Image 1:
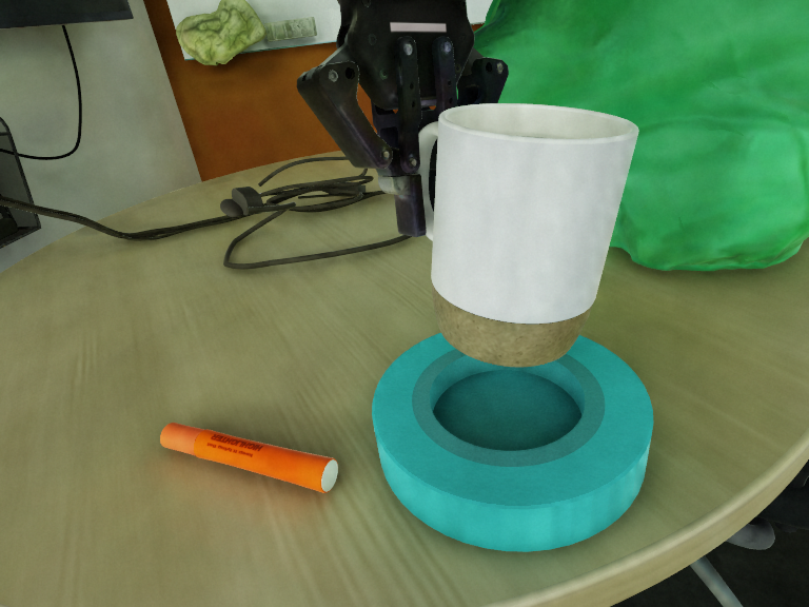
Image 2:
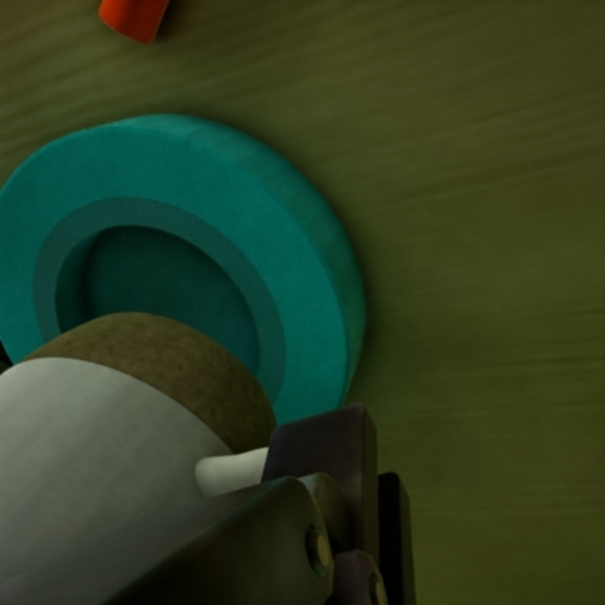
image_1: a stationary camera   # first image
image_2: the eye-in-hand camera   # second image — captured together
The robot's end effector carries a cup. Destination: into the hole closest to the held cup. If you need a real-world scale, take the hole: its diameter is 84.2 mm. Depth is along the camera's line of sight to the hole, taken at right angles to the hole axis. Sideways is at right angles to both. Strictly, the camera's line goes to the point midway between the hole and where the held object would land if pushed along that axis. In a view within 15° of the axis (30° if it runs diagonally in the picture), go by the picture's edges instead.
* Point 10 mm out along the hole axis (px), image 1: (504, 379)
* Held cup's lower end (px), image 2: (172, 404)
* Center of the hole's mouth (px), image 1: (504, 393)
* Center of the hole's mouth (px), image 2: (153, 333)
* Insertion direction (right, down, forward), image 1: [0.12, 0.86, 0.50]
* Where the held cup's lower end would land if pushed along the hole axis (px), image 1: (505, 367)
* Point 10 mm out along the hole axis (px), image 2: (139, 346)
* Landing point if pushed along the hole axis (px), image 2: (207, 362)
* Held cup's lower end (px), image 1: (504, 328)

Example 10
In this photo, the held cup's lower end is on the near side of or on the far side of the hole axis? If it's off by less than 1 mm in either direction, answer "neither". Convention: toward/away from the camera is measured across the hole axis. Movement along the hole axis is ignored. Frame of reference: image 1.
Far side

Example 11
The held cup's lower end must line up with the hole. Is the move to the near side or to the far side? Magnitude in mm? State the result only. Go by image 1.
Near side, 23.1 mm
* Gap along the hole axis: 27.6 mm

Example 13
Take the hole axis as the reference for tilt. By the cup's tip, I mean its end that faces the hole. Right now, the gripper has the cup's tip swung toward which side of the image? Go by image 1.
Left

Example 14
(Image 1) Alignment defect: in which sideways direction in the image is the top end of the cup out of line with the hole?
Right
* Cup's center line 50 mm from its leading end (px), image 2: (79, 535)
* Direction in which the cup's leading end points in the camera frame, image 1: [-0.03, 0.86, 0.50]

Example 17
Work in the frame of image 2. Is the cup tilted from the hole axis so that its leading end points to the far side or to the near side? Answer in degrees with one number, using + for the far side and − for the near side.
-7

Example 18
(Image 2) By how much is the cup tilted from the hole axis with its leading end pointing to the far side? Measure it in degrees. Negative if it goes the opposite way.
-7

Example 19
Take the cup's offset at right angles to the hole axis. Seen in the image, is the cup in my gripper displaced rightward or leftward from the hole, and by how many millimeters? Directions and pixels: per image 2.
Rightward, 21.8 mm

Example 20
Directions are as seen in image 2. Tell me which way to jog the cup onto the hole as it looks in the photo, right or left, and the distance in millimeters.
Left, 21.8 millimeters
